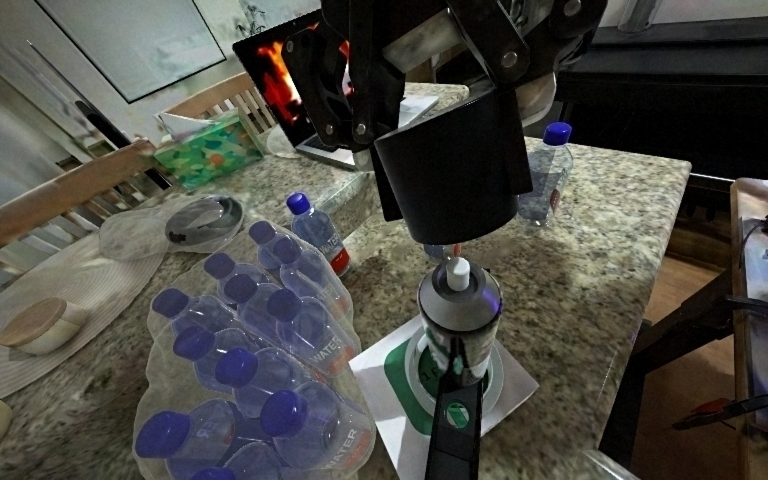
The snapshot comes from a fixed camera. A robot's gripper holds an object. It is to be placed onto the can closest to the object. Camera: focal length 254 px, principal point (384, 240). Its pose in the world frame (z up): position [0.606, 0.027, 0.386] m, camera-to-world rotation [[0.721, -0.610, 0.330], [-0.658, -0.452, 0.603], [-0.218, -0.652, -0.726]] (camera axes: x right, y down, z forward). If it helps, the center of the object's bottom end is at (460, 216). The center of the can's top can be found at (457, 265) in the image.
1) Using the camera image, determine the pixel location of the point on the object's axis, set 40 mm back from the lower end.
(435, 133)

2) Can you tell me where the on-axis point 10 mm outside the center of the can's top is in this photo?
(457, 253)

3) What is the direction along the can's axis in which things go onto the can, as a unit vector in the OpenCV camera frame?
[0.22, 0.65, 0.73]

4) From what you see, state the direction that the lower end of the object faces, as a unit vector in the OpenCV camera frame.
[0.38, 0.84, 0.39]

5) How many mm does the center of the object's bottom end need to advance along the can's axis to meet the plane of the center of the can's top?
25 mm

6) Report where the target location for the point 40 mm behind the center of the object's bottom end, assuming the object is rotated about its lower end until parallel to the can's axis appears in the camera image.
(460, 139)

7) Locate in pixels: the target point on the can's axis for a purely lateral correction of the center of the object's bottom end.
(457, 232)

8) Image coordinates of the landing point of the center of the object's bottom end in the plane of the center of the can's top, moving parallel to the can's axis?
(460, 249)

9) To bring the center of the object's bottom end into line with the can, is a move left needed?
yes

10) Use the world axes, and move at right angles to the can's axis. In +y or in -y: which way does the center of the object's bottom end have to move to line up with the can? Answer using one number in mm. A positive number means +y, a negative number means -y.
-5

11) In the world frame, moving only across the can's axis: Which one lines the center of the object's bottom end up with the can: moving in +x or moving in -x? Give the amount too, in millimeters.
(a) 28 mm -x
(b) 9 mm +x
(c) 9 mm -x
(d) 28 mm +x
c

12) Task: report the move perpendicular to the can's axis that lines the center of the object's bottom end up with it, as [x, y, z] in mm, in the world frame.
[-9.3, -5.3, 0.0]

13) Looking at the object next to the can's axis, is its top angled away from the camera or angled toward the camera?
away

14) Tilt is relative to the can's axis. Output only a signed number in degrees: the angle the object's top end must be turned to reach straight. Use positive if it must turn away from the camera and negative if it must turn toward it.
-19.8

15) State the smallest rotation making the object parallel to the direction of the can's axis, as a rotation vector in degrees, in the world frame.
[23, -7, 0]

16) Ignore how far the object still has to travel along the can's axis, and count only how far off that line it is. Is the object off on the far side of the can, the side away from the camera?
Yes

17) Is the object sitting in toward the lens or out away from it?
out

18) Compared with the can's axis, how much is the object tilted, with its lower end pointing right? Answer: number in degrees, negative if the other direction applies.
14.5

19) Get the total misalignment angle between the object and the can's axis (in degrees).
24.4 degrees
